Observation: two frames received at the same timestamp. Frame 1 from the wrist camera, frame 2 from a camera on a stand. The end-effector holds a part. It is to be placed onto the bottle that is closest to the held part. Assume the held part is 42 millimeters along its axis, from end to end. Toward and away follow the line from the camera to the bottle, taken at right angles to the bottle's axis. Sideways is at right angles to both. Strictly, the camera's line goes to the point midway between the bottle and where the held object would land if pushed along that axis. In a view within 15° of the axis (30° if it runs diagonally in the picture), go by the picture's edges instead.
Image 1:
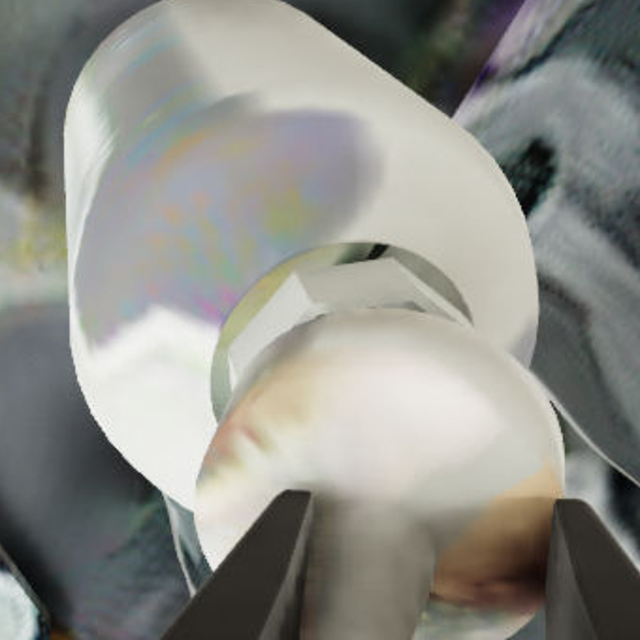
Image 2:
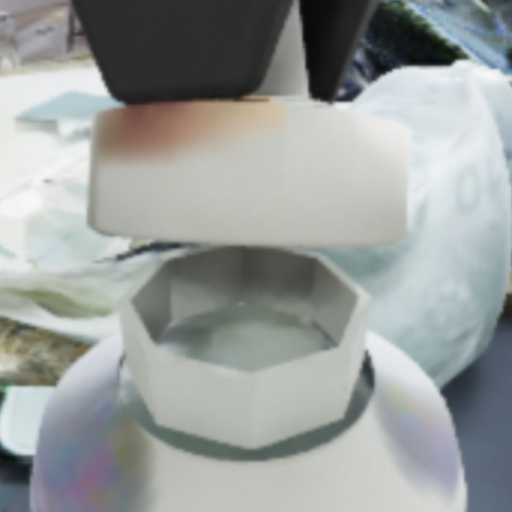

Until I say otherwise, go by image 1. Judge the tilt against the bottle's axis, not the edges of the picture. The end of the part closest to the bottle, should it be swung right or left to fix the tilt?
It should be swung left.
